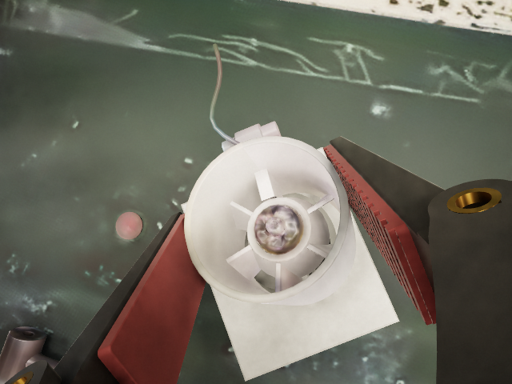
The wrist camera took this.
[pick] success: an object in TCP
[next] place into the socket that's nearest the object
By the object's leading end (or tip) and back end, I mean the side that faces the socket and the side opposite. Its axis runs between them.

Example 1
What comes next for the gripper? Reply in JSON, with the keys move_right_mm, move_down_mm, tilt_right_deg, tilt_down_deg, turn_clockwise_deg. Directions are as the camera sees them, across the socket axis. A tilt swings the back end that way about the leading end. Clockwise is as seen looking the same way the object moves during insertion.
{"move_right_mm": -5.5, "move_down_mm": 0.8, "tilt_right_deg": 14, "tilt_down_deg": 12, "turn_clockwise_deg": 0}
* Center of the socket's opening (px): [283, 244]
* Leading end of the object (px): [295, 243]
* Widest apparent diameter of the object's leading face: 118 px
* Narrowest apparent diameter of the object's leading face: 115 px
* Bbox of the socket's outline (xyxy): [230, 191, 337, 298]
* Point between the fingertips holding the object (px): [265, 202]
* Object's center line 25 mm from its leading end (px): [282, 232]
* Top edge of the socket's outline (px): [282, 191]
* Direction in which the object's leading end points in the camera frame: [0.32, 0.32, 0.89]
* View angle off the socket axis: 1.7°
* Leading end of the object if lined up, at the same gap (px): [283, 245]
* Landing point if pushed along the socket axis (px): [293, 242]
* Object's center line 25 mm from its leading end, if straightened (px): [297, 245]
